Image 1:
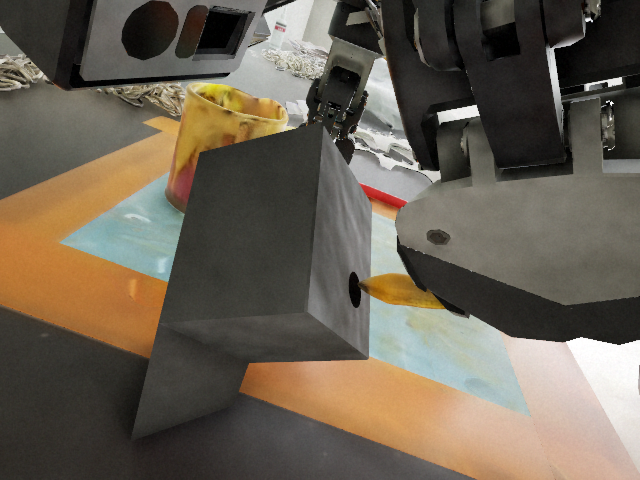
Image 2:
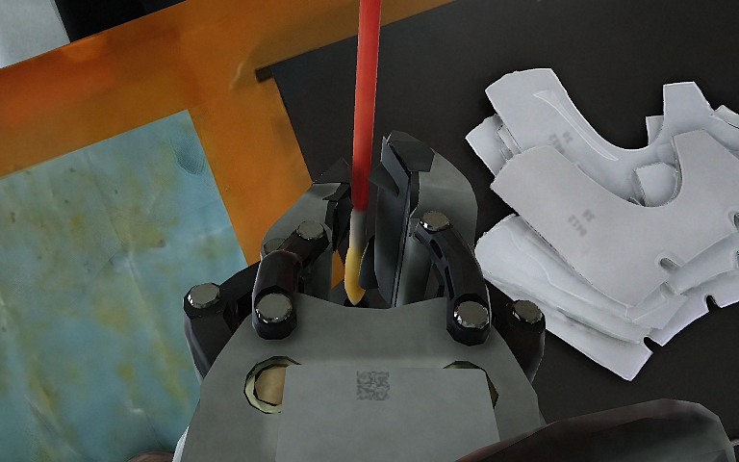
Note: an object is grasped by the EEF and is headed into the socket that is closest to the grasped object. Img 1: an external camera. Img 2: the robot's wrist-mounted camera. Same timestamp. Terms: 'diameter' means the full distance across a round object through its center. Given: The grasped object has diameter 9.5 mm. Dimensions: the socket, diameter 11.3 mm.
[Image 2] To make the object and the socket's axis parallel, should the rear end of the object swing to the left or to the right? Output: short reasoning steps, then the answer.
Leading end at (354, 305)
50 mm back along its center line: (359, 205)
If it were straight, that would be at (334, 218)
The difference has a component of 27.7 px to the right
At about 2.7 px/mm, that's 27.7 / 2.7 = 10.3 mm
Its rear end leans asin(10.3 / 50) = 12° that way, so its leading end points to the left
So: left
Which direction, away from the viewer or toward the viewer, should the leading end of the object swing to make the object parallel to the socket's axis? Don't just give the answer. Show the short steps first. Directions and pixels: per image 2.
If it were straight, the object would be seen about 40° from end-on
It's seen about 48° from end-on
Its rear end leans 48 - 40 = 8° away from the viewer, so its leading end points toward the viewer
So: away
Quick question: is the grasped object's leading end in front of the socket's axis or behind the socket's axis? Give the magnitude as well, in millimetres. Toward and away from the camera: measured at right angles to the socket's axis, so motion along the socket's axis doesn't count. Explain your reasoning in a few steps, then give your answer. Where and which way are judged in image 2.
Image 2: leading end at (354, 305), socket at (356, 303)
Image 1: leading end at (357, 284), socket at (354, 289)
Let g be the gap along the axis, d the offset away from image 2's camera, and s the offset to the right in image 2
s ≈ -1.0 mm
In image 2 it looks -0.5 mm out along the axis: 0.65 g + 0.76 d = -0.5
In image 1 it looks 0.8 mm out along the axis: 0.94 g + 0.17 d - 0.28 s = 0.8
Solving: g = 0.8 mm, d = -1.3 mm
So: in front, 1.3 mm
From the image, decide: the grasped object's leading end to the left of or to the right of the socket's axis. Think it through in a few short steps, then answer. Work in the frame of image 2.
Leading end at (354, 305), socket at (356, 303)
Gap along the axis ≈ 0.8 mm
Pushed straight in, it lands at (354, 306)
Its miss has a component of 2.3 px to the left
Scale that way ≈ 2.32 px/mm
Offset = 2.3 / 2.32 = 1.0 mm
So: left
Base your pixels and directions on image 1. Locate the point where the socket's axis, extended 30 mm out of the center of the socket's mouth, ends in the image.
(453, 280)
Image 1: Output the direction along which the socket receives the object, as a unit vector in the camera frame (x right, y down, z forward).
[-0.91, 0.13, 0.39]
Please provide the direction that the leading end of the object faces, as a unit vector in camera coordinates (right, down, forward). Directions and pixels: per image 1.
[-0.86, -0.07, 0.50]
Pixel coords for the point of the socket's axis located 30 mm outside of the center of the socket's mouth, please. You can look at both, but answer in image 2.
(345, 255)
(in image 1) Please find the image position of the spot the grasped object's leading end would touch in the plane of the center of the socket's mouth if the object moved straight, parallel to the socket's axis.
(354, 284)
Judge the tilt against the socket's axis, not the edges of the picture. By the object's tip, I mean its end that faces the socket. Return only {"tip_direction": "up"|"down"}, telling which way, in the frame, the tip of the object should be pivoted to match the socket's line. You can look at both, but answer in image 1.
{"tip_direction": "down"}
